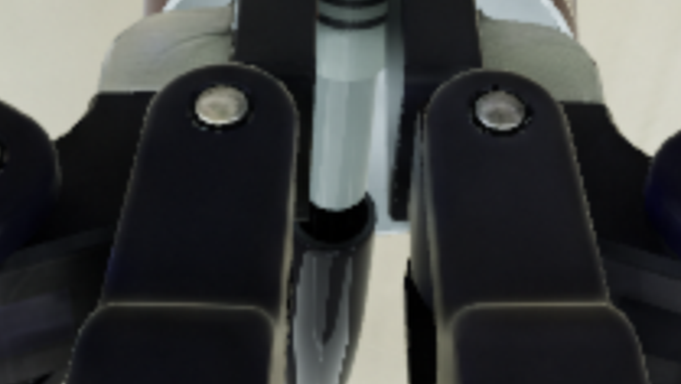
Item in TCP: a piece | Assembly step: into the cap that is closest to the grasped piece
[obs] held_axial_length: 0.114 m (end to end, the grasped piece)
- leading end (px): (335, 183)
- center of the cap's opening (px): (332, 212)
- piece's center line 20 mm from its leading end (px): (343, 83)
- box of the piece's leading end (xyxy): [303, 158, 367, 210]
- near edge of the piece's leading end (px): (333, 210)
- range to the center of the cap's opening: 16.7 cm
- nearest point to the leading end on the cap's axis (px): (334, 194)
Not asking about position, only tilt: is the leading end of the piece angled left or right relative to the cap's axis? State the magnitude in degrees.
right, 1 degree
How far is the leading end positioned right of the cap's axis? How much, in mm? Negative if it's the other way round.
0.0
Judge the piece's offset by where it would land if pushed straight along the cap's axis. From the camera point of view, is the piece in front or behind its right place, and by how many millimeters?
Behind, 1.9 mm
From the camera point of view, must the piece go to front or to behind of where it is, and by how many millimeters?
To front, 1.9 mm
